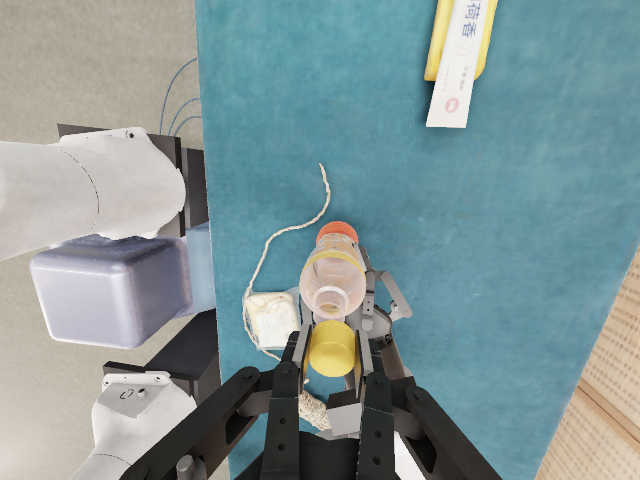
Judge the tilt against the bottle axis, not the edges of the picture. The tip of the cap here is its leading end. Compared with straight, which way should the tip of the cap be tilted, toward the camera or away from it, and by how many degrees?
Away from the camera, 5°
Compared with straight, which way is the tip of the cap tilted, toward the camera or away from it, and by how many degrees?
Toward the camera, 5°
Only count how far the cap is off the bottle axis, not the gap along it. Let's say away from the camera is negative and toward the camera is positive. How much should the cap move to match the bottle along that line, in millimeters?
+4 mm
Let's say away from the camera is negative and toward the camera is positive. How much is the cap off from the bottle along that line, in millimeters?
-4 mm
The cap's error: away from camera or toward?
Away from the camera.
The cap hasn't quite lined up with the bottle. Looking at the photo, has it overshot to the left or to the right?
It has overshot to the right.
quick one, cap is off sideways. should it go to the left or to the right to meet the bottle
to the left
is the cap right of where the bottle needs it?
yes
